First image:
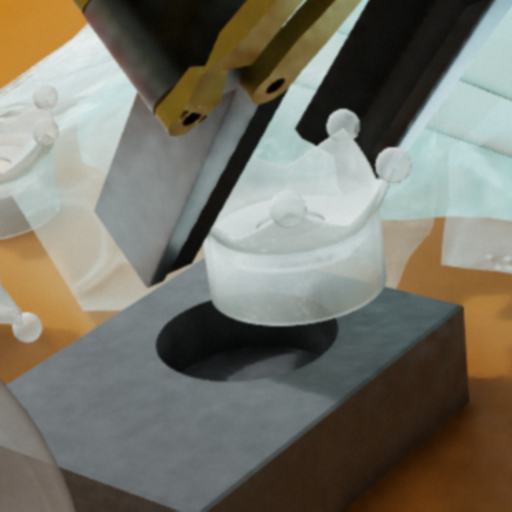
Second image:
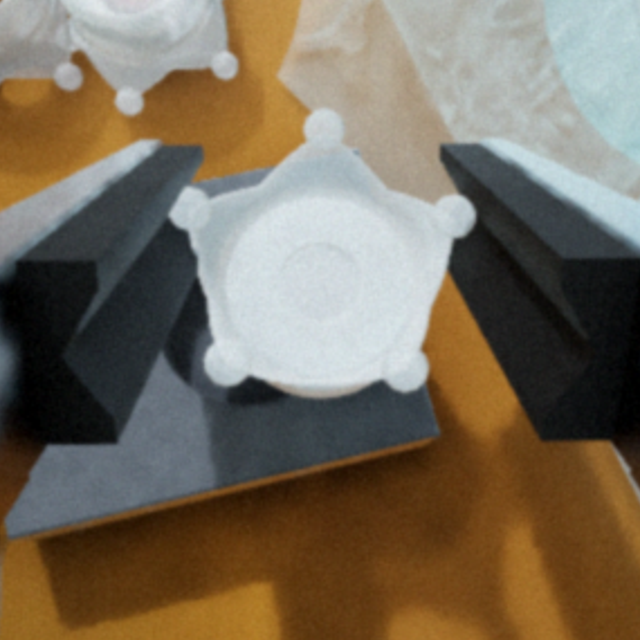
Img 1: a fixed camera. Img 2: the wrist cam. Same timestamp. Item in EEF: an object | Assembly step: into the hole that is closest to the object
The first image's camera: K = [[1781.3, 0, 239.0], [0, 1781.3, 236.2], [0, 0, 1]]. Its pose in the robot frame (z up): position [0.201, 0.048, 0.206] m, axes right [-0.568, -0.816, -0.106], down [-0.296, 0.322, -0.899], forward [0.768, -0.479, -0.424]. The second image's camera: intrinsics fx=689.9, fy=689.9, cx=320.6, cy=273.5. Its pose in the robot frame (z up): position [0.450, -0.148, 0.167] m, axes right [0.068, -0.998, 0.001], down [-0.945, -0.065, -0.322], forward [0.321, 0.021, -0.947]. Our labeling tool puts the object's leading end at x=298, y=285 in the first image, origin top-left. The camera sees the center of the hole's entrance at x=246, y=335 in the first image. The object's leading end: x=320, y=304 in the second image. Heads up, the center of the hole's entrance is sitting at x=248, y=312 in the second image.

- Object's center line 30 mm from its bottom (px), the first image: x=282, y=158
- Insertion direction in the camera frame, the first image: [0.11, 0.90, 0.42]
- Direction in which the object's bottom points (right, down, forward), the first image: [0.12, 0.91, 0.40]
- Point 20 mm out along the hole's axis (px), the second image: x=237, y=283
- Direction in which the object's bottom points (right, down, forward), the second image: [0.00, 0.35, 0.94]
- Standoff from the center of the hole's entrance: 5.7 mm
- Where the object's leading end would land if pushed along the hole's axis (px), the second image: x=320, y=312
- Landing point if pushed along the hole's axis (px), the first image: x=301, y=309
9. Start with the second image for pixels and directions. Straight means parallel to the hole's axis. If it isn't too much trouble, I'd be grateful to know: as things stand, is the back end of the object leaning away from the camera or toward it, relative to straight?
Away
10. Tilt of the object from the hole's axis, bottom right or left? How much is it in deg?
0°
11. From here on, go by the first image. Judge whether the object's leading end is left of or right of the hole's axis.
Right
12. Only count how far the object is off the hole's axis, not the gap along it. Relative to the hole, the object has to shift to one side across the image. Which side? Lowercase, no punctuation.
left
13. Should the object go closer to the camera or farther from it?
Closer
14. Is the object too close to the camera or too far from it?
Too far
